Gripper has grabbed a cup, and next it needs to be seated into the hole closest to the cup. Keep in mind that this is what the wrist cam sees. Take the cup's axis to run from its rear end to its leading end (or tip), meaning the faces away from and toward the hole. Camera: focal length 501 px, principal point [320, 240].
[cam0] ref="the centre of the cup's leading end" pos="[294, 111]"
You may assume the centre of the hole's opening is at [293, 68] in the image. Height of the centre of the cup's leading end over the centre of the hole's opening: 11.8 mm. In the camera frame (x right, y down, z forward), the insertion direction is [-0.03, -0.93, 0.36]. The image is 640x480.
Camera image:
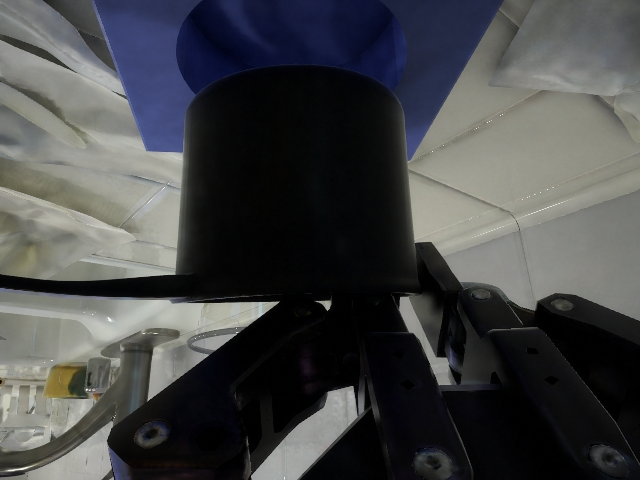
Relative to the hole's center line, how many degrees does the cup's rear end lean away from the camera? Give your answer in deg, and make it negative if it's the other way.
+12
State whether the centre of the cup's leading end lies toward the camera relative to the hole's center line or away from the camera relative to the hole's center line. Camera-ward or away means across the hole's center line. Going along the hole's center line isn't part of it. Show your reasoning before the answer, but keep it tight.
Leading end at [294, 111], hole at [293, 68]
Gap along the axis ≈ 11.8 mm
Pushed straight in, it lands at [294, 82]
Its miss has a component of 13.1 px away from the camera
Scale that way ≈ 1.99 px/mm
Offset = 13.1 / 1.99 = 6.6 mm
Answer: away
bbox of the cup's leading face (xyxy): [190, 60, 397, 145]
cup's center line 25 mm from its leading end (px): [297, 184]
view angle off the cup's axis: 67 degrees
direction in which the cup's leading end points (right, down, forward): [-0.04, -0.99, 0.15]
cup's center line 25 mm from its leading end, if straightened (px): [295, 178]
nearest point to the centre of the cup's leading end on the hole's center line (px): [293, 98]
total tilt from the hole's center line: 12 degrees
